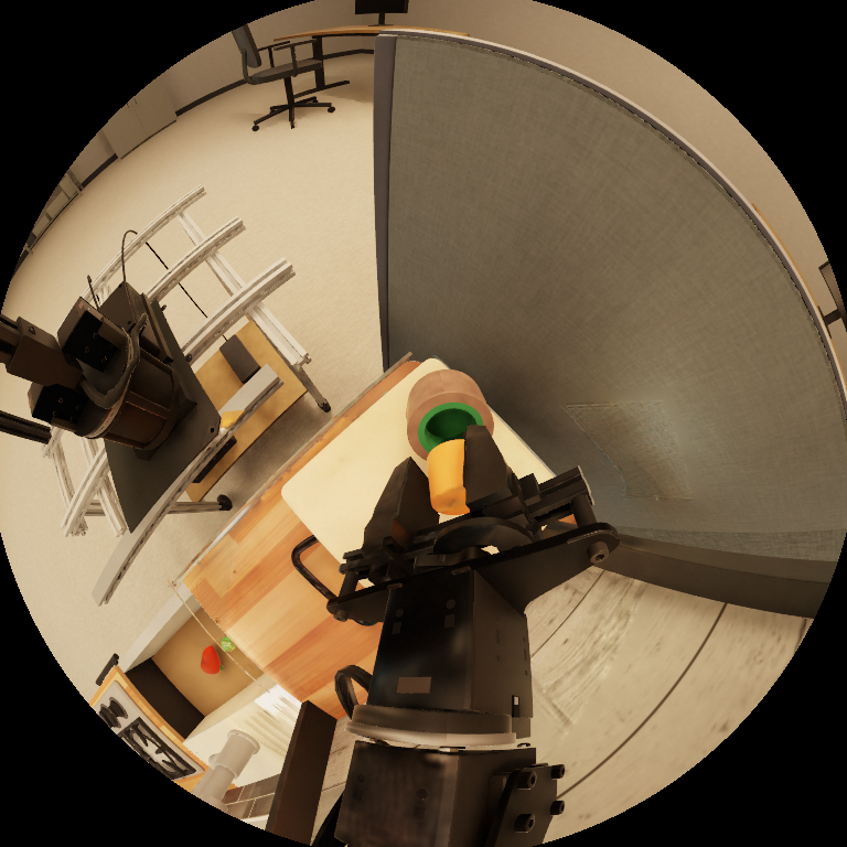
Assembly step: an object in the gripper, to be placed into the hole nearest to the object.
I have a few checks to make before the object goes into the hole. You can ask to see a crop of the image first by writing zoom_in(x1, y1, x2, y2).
zoom_in(380, 380, 520, 520)
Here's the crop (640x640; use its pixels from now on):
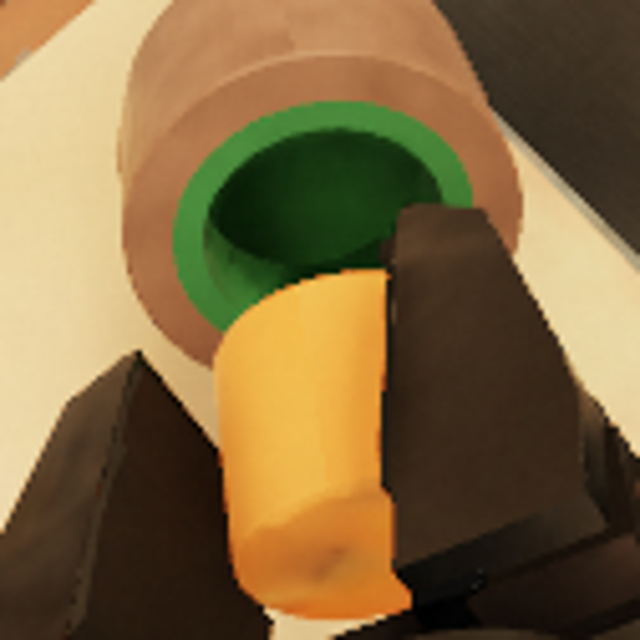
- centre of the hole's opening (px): [326, 236]
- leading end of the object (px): [342, 352]
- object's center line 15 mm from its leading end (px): [364, 471]
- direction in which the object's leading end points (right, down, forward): [-0.08, -0.70, 0.71]
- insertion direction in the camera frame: [-0.04, -0.51, 0.86]
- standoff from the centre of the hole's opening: 1.8 cm
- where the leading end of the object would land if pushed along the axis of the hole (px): [322, 257]

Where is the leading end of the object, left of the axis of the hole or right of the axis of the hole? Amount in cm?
0.1 cm left

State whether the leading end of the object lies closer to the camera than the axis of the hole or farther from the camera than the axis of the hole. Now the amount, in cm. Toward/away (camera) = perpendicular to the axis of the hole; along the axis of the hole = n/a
0.3 cm farther

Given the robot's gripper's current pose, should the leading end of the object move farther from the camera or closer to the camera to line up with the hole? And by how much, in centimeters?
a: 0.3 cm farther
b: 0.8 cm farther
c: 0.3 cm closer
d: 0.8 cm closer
c

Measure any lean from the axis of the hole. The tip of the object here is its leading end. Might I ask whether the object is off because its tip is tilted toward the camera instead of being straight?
Yes
